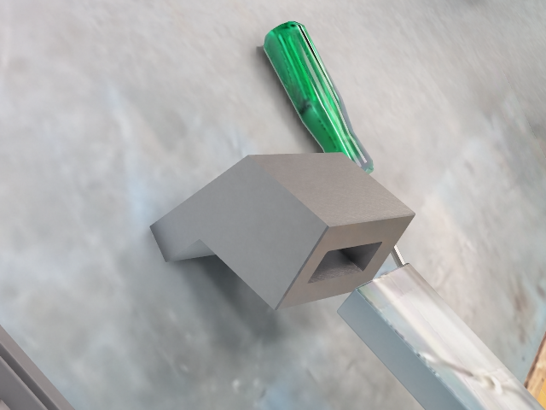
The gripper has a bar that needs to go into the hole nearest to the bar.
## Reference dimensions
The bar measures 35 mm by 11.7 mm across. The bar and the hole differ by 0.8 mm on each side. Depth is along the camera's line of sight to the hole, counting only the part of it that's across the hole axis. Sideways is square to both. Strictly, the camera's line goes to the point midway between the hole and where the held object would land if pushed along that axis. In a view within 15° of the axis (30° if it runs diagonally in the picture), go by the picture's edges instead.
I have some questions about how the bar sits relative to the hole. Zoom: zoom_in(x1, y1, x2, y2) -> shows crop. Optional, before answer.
zoom_in(206, 70, 546, 410)
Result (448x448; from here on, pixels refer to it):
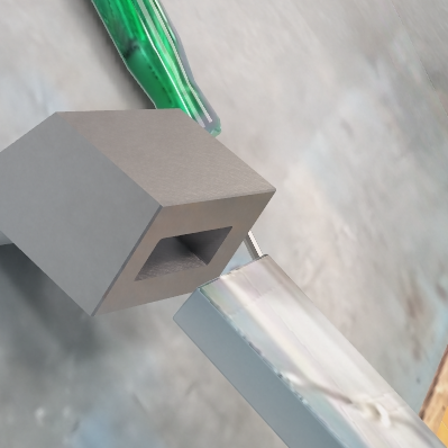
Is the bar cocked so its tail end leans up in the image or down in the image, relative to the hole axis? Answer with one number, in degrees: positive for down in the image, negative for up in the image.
6
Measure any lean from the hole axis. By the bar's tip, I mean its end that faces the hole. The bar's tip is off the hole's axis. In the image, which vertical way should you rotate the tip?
Down
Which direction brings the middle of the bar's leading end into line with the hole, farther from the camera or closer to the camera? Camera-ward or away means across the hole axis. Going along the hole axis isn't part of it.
farther
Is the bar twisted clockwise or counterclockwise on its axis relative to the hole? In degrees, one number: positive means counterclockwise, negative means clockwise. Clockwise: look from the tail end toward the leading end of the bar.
6
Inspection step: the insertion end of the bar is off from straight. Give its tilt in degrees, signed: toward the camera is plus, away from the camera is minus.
6°
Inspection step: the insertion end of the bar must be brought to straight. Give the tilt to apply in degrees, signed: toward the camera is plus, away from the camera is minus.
-6°
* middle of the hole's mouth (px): (185, 252)
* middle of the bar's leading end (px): (219, 282)
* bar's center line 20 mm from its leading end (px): (275, 344)
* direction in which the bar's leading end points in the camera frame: [-0.63, -0.70, 0.32]
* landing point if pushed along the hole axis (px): (175, 244)
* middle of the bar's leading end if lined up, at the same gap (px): (227, 290)
